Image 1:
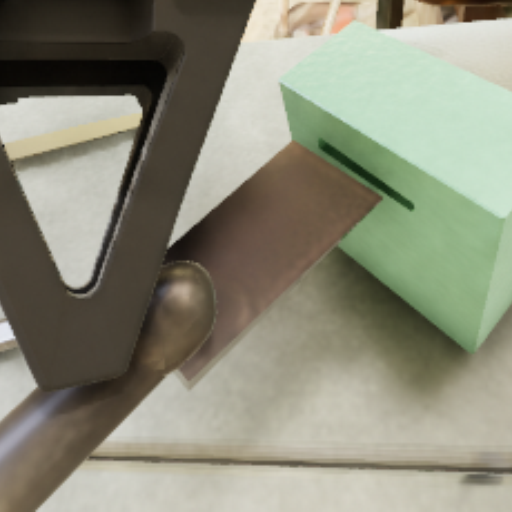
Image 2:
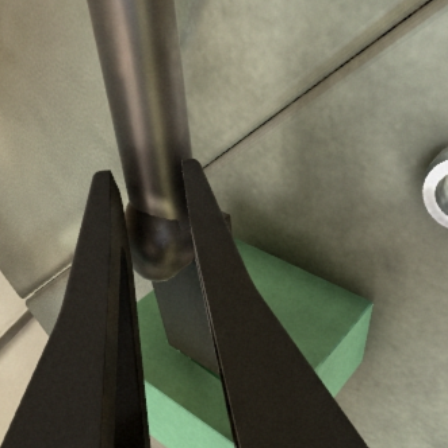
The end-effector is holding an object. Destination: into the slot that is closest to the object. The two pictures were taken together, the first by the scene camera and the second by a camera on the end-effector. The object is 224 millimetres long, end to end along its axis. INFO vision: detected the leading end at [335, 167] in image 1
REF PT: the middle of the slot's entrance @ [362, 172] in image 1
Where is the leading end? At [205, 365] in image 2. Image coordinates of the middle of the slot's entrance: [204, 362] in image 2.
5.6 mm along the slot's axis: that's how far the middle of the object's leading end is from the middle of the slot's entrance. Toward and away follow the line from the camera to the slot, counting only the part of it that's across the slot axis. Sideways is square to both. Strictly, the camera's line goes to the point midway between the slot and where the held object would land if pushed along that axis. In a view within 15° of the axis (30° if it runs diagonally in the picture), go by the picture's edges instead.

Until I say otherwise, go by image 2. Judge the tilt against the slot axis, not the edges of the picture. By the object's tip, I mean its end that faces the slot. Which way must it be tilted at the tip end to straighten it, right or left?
left

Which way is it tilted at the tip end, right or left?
right

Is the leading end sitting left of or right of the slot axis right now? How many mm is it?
0 mm

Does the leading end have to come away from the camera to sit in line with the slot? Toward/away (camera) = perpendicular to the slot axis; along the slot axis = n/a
Yes

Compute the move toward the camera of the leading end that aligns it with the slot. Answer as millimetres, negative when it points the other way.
-6

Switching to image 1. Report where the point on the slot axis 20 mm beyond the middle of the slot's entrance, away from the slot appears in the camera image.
[310, 222]

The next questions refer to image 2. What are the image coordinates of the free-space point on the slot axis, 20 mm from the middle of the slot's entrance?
[201, 319]

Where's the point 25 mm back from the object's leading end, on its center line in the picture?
[195, 308]

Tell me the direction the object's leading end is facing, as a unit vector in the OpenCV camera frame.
[0.09, 0.78, 0.62]

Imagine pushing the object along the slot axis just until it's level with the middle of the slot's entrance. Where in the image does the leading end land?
[206, 377]

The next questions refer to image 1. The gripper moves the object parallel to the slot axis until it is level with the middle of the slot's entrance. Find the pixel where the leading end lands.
[349, 154]
